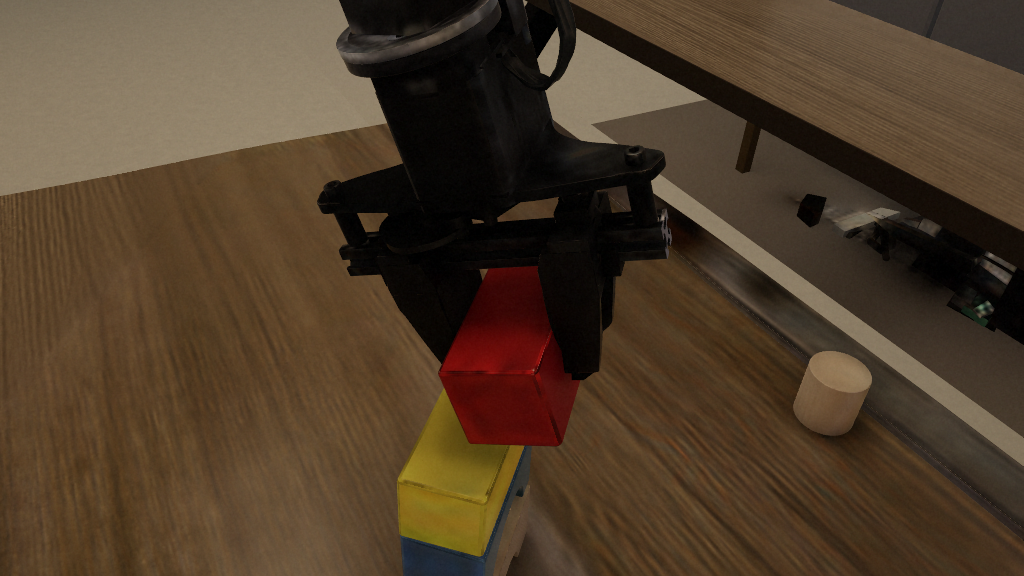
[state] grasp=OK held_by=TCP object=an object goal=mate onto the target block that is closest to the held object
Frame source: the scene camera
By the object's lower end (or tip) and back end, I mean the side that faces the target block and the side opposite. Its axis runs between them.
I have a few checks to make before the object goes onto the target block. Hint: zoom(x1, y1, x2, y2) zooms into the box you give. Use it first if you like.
zoom(260, 146, 690, 576)
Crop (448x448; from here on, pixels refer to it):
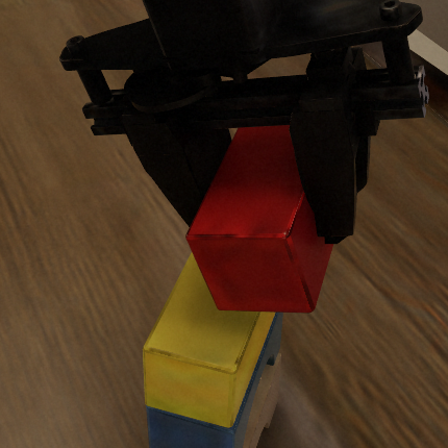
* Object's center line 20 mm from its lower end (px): (273, 191)
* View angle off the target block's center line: 43 deg
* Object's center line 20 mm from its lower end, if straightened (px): (294, 191)
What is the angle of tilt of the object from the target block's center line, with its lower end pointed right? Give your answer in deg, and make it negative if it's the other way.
+18
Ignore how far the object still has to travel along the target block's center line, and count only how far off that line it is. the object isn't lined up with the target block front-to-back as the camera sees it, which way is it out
back, away from the camera
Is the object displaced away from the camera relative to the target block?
Yes
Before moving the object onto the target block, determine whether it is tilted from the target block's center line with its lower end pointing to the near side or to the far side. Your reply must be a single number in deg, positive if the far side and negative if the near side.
-1
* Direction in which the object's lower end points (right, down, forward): [0.26, 0.78, 0.56]
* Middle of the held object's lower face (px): (290, 239)
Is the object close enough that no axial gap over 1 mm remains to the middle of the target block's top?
No
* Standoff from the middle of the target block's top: 14.0 mm
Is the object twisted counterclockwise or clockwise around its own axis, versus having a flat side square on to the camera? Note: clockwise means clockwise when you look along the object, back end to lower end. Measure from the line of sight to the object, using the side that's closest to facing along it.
Clockwise
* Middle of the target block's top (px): (221, 287)
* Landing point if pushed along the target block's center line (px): (287, 270)
